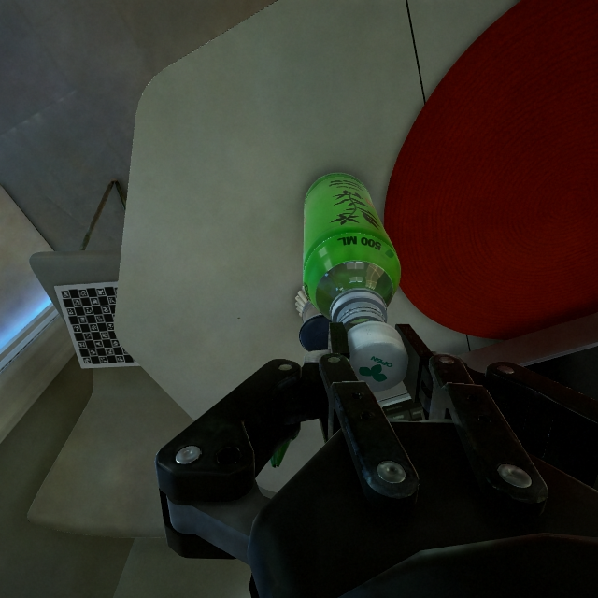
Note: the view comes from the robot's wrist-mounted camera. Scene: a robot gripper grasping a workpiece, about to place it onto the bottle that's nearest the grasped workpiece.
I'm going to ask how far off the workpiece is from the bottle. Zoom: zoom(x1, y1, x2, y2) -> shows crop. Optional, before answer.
zoom(300, 290, 430, 420)
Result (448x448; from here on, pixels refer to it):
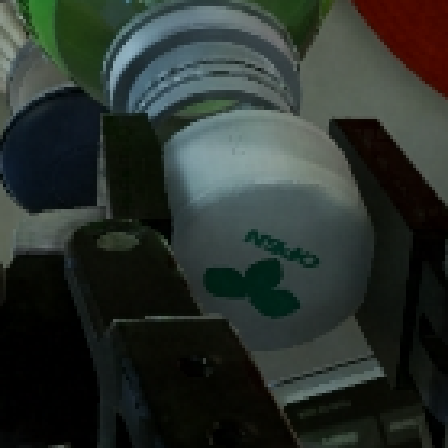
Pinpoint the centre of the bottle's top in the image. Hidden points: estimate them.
x=216, y=154
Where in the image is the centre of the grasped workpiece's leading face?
x=243, y=192
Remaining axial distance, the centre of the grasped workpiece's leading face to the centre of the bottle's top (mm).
12.5 mm
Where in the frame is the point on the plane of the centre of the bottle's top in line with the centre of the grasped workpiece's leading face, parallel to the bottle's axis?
x=230, y=136
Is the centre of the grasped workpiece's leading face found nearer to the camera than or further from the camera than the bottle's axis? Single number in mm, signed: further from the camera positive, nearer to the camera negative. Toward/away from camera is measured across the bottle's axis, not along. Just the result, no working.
-3.2
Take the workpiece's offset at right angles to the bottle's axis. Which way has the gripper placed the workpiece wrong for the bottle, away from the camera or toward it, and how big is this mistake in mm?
Toward the camera, 3.2 mm.
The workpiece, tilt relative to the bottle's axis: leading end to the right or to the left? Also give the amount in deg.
1° left
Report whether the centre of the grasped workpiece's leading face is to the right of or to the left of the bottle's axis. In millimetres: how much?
2.7 mm right
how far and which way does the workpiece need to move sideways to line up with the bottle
2.7 mm left
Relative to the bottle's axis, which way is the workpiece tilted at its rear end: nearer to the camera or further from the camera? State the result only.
Nearer
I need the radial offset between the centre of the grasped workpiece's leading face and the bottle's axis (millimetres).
4.2
